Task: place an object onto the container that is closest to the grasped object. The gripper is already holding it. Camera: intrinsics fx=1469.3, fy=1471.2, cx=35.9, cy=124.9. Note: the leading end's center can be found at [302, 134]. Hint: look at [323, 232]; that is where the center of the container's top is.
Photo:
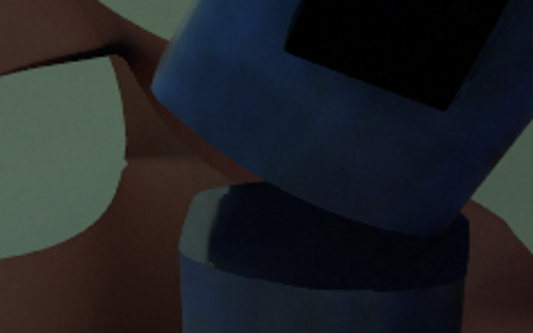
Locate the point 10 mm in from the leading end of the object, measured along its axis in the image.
[336, 82]
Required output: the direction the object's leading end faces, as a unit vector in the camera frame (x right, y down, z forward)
[-0.36, 0.72, 0.59]
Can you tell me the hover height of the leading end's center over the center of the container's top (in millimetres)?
13.2 mm
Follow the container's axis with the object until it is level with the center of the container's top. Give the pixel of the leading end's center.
[301, 209]
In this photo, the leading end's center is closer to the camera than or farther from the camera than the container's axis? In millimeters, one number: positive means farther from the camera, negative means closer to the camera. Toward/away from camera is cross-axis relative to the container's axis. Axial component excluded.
+5.3
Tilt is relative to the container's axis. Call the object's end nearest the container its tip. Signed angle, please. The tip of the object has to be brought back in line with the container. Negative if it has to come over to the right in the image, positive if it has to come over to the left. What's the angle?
-27°
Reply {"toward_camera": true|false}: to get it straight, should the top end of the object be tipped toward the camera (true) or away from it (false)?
{"toward_camera": false}
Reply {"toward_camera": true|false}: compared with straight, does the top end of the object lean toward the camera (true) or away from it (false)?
{"toward_camera": true}
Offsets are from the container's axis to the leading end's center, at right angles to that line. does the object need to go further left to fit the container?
no
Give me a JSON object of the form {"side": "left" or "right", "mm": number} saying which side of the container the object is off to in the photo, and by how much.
{"side": "left", "mm": 3.1}
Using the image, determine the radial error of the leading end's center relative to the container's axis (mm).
6.2 mm
